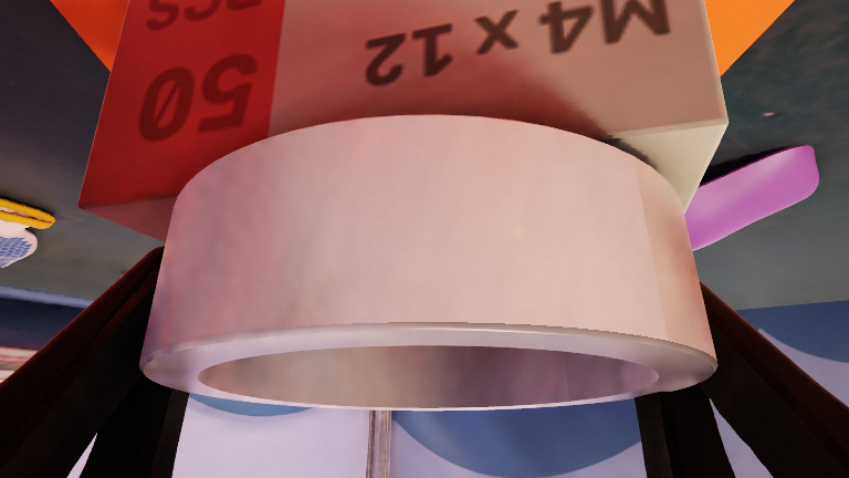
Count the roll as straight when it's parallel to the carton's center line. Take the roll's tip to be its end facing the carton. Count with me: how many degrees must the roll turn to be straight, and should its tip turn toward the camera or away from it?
5 degrees, toward the camera.
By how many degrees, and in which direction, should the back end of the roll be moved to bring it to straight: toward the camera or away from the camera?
5°, away from the camera
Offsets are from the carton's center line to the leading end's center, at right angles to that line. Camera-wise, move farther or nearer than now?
Farther
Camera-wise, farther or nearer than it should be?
Nearer
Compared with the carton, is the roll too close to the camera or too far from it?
Too close
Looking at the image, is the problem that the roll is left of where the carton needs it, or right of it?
It's right of it.
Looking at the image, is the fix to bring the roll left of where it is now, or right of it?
The fix is to bring it left.
